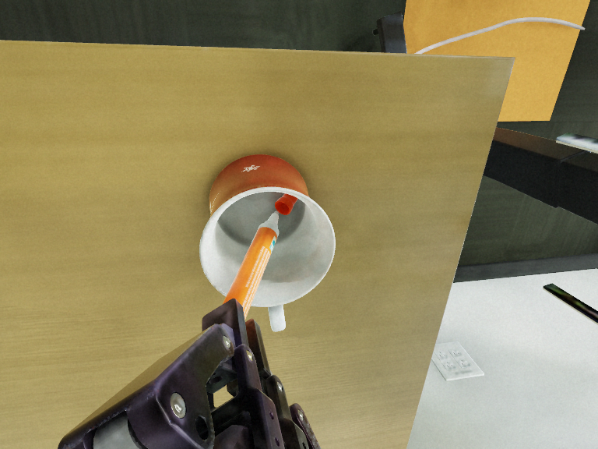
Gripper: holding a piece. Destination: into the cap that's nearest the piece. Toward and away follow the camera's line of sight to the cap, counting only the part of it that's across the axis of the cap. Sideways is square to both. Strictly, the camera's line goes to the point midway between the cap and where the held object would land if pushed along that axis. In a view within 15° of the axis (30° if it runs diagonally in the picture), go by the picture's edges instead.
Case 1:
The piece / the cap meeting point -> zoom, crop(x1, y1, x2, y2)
crop(230, 160, 330, 260)
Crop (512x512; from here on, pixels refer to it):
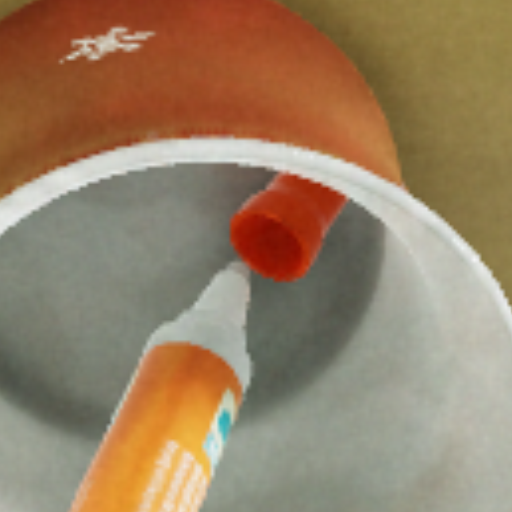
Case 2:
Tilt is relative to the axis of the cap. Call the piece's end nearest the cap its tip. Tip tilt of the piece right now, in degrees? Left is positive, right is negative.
+9.1°
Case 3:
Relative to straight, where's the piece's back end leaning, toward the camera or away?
It's leaning toward the camera.
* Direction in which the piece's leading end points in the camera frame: [0.20, -0.61, 0.76]
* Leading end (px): (240, 267)
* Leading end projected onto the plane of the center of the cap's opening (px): (254, 249)
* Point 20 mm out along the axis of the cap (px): (211, 321)
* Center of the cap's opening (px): (269, 245)
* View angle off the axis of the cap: 49.6 degrees
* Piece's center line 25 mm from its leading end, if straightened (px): (164, 365)
